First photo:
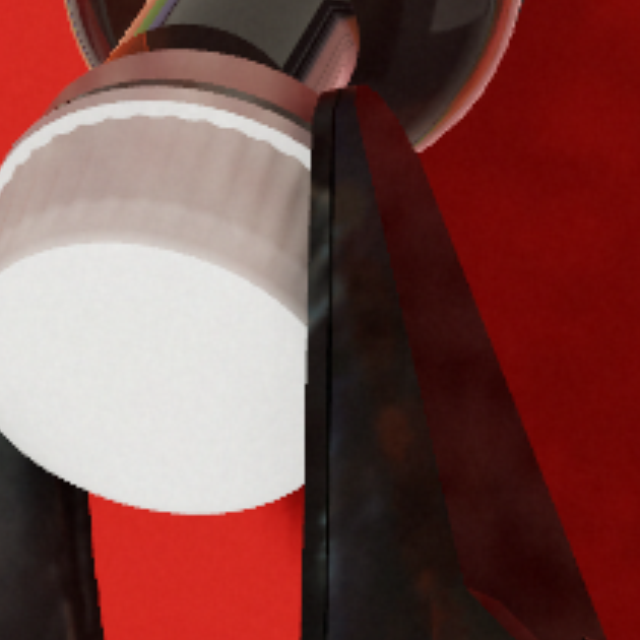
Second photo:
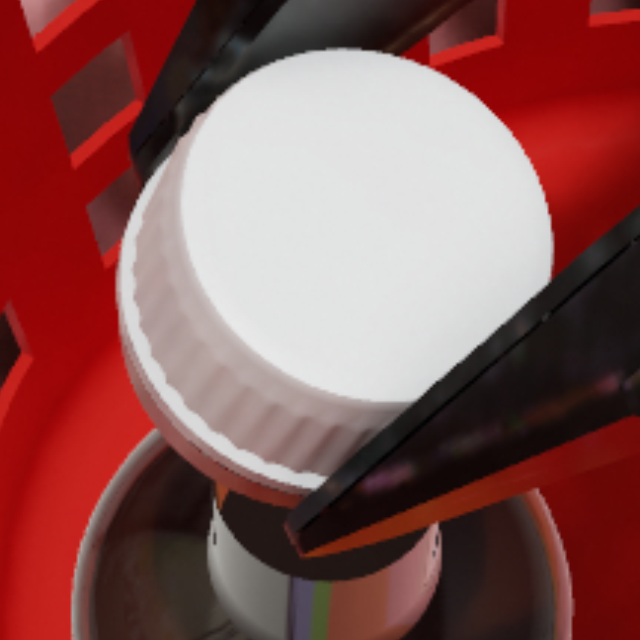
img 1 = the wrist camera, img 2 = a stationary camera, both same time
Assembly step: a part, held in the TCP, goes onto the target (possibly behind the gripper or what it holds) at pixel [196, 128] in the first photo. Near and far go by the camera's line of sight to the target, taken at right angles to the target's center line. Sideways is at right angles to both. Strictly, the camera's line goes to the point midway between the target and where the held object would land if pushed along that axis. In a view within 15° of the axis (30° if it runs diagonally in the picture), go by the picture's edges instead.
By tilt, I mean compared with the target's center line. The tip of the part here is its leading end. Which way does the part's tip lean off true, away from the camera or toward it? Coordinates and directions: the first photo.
Toward
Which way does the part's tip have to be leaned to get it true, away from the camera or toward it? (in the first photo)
Away
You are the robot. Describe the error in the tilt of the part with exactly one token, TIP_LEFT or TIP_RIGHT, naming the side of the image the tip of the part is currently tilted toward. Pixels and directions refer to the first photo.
TIP_LEFT
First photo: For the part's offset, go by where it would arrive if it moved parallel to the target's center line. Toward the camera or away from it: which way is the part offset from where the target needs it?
Toward
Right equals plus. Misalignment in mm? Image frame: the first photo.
2.5 mm
